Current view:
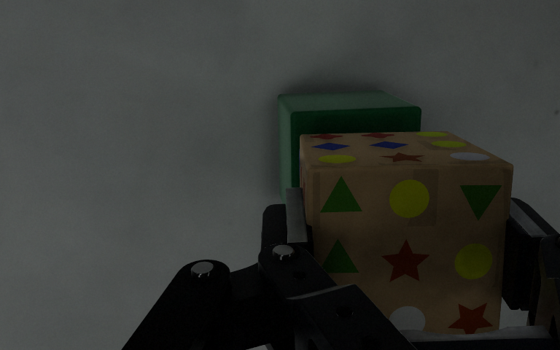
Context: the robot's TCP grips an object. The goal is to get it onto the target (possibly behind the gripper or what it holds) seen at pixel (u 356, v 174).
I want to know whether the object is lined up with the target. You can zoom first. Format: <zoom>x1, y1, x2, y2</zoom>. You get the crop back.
<zoom>180, 0, 490, 310</zoom>
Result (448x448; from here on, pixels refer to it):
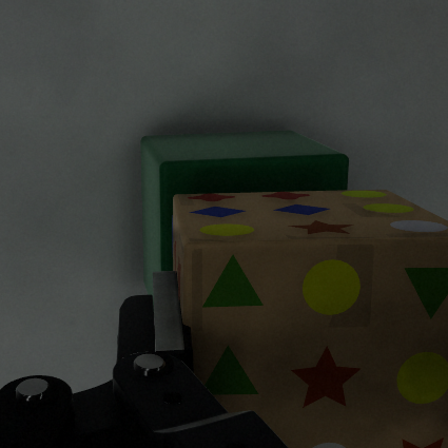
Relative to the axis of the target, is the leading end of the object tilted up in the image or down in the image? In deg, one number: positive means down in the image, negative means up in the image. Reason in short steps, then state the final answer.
Leading end at (276, 294)
50 mm back along its center line: (323, 371)
If it were straight, that would be at (349, 384)
The difference has a component of 13.0 px up in the image
At about 4.73 px/mm, that's 13.0 / 4.73 = 2.7 mm
Its tail end leans asin(2.7 / 50) = 3° that way, so its leading end points down in the image
Answer: 3
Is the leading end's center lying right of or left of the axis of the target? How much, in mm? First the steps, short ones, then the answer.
Leading end at (276, 294), target at (255, 252)
Gap along the axis ≈ 9.4 mm
Pushed straight on, it lands at (266, 282)
Its miss has a component of 13.4 px right
Scale that way ≈ 3.66 px/mm
Offset = 13.4 / 3.66 = 3.7 mm
Answer: right, 3.7 mm
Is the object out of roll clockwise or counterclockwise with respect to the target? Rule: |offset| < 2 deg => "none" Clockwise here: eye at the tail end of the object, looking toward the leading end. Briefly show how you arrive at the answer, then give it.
Across its leading end, its midline runs from (173, 295) to (380, 292)
Matched to the target, that would run from (173, 296) to (380, 291)
So it's rolled about 1° clockwise
Answer: none
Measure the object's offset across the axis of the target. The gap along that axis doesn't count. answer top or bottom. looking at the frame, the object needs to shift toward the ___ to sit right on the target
top
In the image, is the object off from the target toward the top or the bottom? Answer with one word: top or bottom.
bottom
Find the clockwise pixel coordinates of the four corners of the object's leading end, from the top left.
(172, 192), (387, 188), (374, 390), (173, 393)
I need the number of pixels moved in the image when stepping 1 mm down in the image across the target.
3.6
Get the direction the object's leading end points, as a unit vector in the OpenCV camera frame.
[0.00, -0.24, 0.97]
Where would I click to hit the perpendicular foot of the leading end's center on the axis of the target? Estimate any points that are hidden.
(264, 263)
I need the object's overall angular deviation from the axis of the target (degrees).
7 deg
